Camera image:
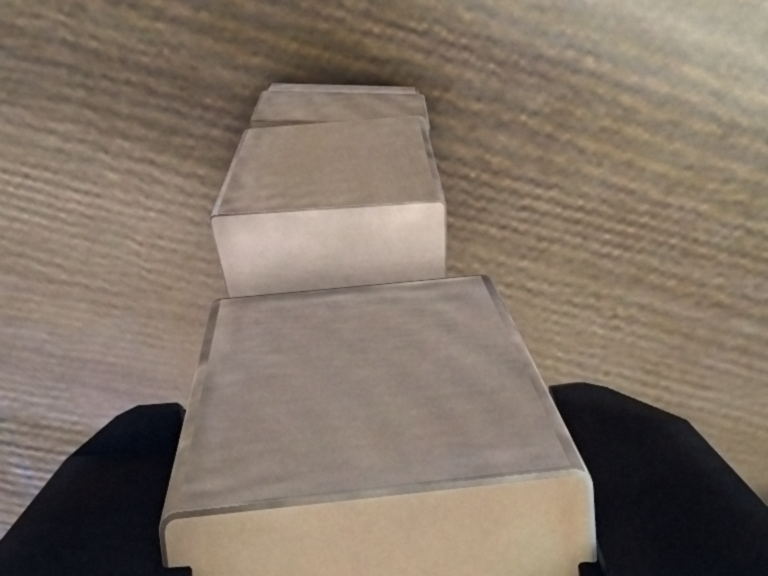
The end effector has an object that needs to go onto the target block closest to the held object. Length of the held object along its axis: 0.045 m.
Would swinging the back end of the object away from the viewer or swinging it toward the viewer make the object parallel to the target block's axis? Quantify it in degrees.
Away, 8°
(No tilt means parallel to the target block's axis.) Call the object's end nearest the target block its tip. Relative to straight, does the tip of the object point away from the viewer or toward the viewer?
away
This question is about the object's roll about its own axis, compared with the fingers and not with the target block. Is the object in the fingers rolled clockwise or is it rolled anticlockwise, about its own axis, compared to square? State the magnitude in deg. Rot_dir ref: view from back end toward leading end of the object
Anticlockwise, 2°
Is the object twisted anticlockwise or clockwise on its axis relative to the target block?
Anticlockwise
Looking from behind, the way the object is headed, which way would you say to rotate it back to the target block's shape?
Clockwise.
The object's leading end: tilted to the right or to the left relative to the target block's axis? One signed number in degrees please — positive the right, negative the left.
-1
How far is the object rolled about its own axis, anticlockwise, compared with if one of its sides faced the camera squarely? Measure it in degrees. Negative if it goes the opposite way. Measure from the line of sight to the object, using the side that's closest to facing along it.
6
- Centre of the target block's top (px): (338, 300)
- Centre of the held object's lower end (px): (367, 397)
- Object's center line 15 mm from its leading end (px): (370, 486)
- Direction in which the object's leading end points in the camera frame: [-0.04, -0.44, 0.90]
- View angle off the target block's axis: 35°
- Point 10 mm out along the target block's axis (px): (334, 346)
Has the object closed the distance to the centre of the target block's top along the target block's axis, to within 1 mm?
No
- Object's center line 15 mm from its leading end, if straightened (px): (365, 501)
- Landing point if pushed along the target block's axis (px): (369, 302)
